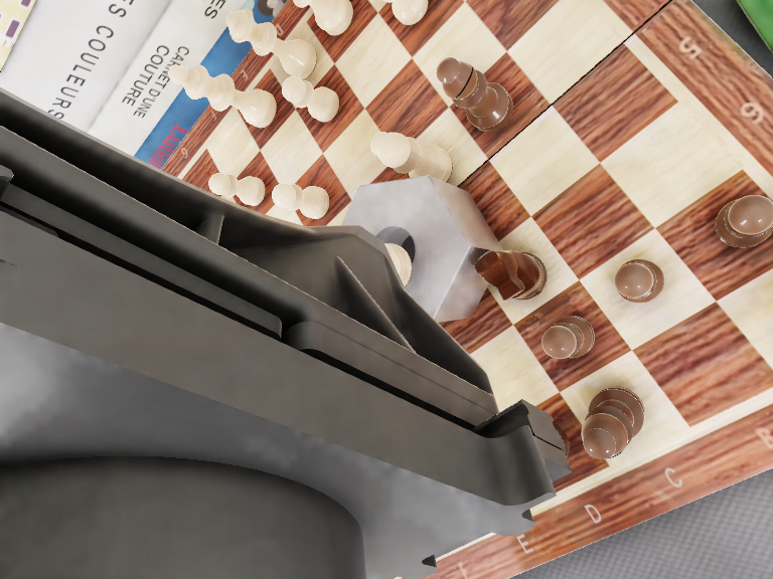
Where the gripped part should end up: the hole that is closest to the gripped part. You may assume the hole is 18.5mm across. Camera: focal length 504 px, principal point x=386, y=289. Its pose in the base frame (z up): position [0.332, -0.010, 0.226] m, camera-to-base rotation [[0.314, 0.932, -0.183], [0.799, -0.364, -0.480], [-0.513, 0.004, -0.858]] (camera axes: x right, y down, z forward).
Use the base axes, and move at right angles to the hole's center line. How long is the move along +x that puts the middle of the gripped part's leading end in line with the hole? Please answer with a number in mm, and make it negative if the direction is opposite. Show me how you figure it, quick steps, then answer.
Move toward the bottom of the picture ≈ -6.5 mm, along [0.89, -0.46, 0.00]
Move to the far side ≈ 3.3 mm, along [-0.46, -0.89, 0.00]
x: -6.5 × 0.89 + 3.3 × -0.46 = -7.3 mm
Answer: -7.3
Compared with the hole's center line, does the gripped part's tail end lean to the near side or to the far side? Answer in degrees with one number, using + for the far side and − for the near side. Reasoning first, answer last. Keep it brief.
If it were straight, the gripped part would be seen about 30° from end-on
It's seen about 34° from end-on
Its tail end leans 34 - 30 = 4° to the far side, so its leading end points to the near side
Answer: +4
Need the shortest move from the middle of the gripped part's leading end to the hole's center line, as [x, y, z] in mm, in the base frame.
[-7.3, 0.0, 0.0]
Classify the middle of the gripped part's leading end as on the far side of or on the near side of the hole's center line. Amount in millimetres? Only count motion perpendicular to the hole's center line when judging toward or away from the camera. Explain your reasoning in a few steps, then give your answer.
Leading end at x=390, y=269, hole at x=392, y=251
Gap along the axis ≈ 5.9 mm
Pushed straight in, it lands at x=398, y=270
Its miss has a component of 8.0 px to the near side
Scale that way ≈ 2.39 px/mm
Offset = 8.0 / 2.39 = 3.3 mm
Answer: Near side, 3.3 mm
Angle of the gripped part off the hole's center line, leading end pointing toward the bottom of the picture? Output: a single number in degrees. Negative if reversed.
+3
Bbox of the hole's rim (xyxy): [371, 226, 415, 276]
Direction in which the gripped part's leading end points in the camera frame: [0.57, 0.06, 0.82]
